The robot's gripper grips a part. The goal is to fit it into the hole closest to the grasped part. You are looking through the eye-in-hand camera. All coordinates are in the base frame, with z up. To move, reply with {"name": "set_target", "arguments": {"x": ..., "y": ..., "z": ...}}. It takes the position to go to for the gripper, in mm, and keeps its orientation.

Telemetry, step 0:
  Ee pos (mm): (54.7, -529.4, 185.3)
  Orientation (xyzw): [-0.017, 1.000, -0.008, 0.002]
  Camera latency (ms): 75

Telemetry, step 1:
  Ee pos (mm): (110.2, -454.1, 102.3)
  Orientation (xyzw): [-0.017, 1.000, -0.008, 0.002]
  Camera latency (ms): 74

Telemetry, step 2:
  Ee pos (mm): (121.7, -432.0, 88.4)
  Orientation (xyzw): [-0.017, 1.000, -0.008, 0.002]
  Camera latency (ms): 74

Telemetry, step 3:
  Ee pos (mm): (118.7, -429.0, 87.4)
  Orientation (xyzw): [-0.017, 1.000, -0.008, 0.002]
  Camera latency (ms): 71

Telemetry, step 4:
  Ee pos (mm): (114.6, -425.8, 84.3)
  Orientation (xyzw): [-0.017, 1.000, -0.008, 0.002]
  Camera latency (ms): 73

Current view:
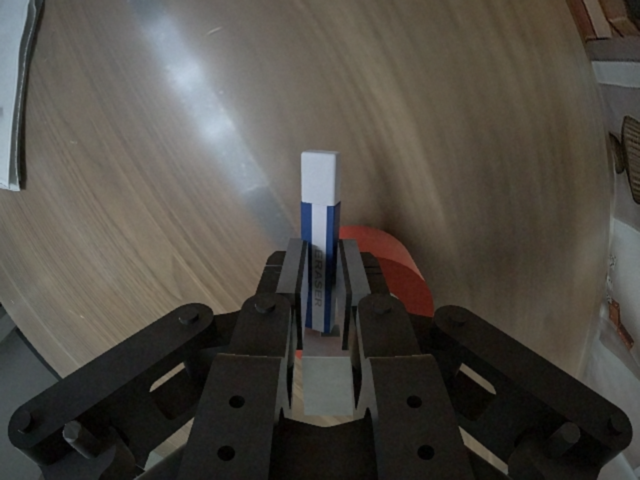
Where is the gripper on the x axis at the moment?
114.6 mm
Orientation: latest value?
[-0.017, 1.000, -0.008, 0.002]
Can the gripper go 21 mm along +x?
{"name": "set_target", "arguments": {"x": 135.6, "y": -425.8, "z": 84.3}}
